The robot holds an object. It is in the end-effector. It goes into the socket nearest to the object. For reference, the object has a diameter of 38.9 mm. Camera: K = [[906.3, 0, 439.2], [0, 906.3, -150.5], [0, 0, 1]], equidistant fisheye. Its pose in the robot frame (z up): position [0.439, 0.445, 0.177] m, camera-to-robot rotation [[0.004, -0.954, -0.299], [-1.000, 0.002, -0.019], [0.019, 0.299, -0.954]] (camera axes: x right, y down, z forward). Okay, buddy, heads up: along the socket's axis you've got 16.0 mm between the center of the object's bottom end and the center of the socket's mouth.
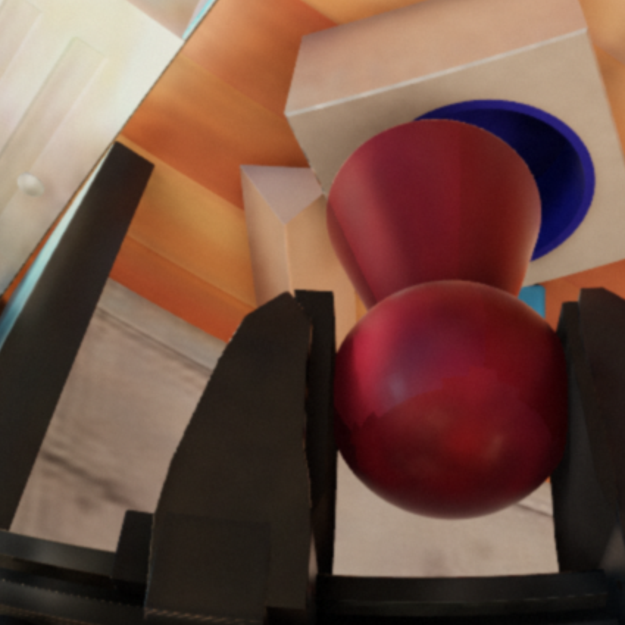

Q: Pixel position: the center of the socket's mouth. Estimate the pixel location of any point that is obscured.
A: (482, 192)

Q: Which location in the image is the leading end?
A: (433, 215)

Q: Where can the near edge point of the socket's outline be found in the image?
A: (479, 108)

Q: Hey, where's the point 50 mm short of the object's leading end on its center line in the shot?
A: (446, 373)

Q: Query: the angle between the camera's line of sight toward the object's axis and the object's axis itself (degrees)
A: 26.2°

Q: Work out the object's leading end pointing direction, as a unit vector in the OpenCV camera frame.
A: [-0.04, -0.05, 1.00]

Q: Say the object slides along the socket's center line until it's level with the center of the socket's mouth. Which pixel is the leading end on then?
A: (432, 163)

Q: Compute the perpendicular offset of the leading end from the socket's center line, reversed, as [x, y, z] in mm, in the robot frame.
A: [-7.8, -10.1, 0.0]

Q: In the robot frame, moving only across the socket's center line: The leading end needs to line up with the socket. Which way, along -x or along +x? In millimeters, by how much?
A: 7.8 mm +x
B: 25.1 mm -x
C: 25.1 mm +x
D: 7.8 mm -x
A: D

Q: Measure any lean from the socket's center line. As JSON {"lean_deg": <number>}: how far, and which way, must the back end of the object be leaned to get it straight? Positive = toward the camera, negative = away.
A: {"lean_deg": -14.2}

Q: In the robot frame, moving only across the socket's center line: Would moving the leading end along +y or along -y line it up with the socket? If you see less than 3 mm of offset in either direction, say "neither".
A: -y

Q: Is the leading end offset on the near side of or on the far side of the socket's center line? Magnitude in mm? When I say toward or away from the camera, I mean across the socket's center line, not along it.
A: near side, 8.3 mm

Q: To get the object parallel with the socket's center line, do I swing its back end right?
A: no

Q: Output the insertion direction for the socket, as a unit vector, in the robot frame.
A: [0.00, 0.00, -1.00]
